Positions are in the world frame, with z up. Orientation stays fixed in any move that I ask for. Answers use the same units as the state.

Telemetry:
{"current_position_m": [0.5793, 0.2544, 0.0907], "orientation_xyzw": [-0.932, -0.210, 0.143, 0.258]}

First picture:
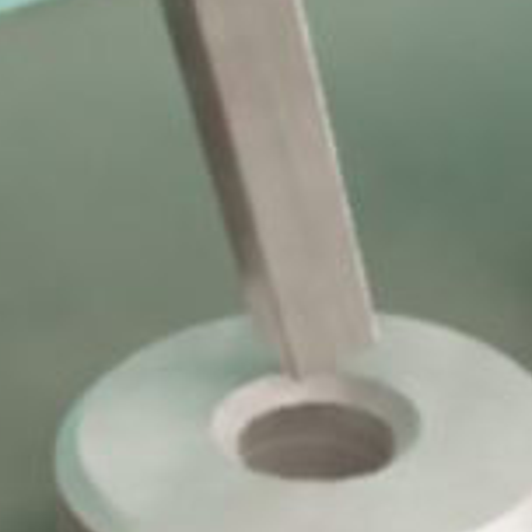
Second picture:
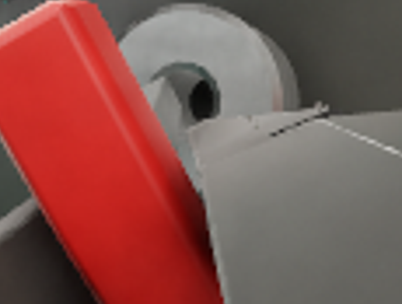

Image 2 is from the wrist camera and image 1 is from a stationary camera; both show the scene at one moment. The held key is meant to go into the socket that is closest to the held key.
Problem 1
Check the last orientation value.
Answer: [-0.932, -0.210, 0.143, 0.258]
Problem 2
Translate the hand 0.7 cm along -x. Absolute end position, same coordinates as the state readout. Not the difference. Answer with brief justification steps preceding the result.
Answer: Now at [0.5793, 0.2544, 0.0907]
Move by [-0.0070, 0.0000, 0.0000]
x: 0.5793 - 0.0070 = 0.5723
y: 0.2544 + 0.0000 = 0.2544
z: 0.0907 + 0.0000 = 0.0907
Answer: [0.5723, 0.2544, 0.0907]
